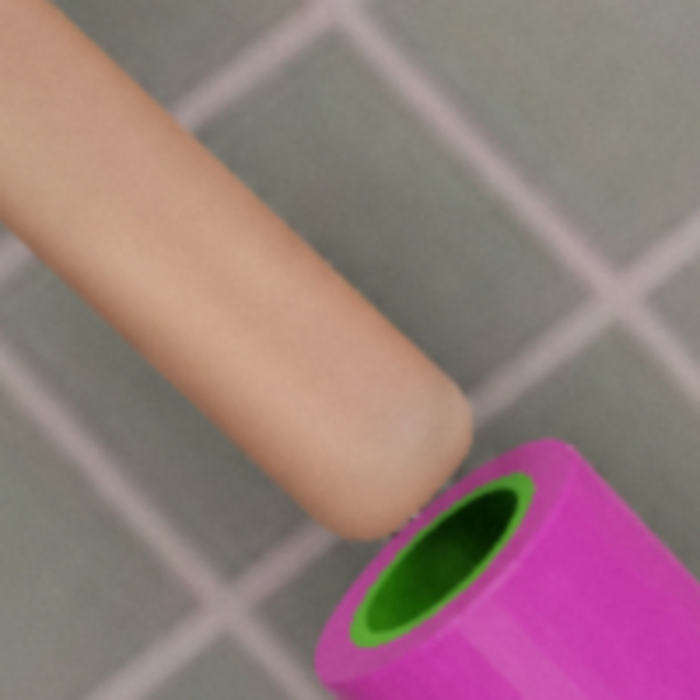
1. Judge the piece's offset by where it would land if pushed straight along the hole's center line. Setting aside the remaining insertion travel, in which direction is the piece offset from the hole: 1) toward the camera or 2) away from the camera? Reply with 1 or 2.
1
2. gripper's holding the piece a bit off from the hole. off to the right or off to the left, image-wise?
to the right
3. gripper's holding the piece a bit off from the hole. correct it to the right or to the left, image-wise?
to the left
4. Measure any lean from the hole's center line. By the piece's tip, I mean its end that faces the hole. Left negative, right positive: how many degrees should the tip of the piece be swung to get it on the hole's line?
-3°
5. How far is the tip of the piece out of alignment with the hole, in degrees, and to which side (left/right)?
3 degrees, right
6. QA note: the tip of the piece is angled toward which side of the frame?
Right
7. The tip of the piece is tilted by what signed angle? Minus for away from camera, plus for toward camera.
+9°
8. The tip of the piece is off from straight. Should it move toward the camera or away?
away
